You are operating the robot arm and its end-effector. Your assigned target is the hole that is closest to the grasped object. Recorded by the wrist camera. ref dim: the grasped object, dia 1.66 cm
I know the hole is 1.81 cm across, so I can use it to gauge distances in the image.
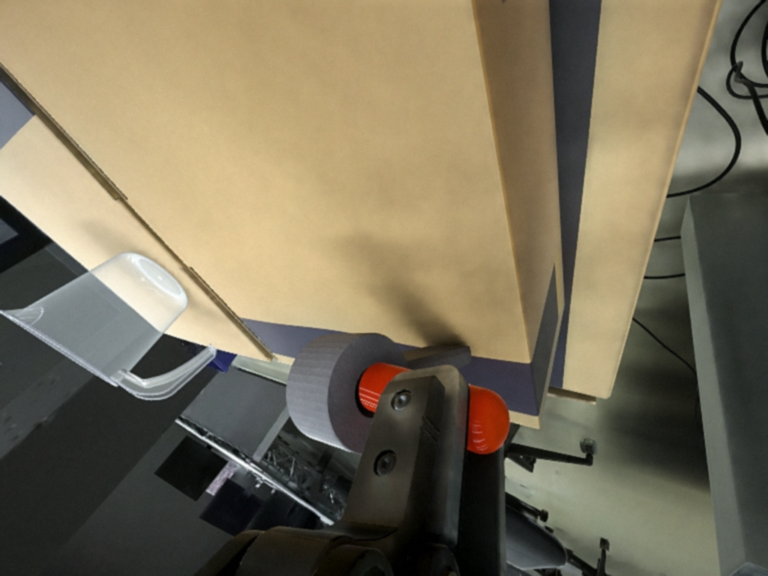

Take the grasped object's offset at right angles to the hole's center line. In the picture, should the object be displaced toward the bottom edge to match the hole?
Yes
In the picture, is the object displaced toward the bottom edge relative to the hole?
No
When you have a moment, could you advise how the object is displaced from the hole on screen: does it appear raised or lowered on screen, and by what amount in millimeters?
Raised, 2 mm
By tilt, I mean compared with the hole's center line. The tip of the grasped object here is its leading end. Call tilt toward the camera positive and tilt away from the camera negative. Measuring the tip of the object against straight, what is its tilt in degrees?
-3°
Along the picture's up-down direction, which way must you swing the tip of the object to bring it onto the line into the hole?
Downward
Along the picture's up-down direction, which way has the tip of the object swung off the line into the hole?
Upward
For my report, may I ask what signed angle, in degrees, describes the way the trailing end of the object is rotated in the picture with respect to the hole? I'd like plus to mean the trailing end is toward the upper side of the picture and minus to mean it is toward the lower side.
-7°
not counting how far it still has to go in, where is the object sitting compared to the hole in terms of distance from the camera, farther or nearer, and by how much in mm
nearer, 2 mm
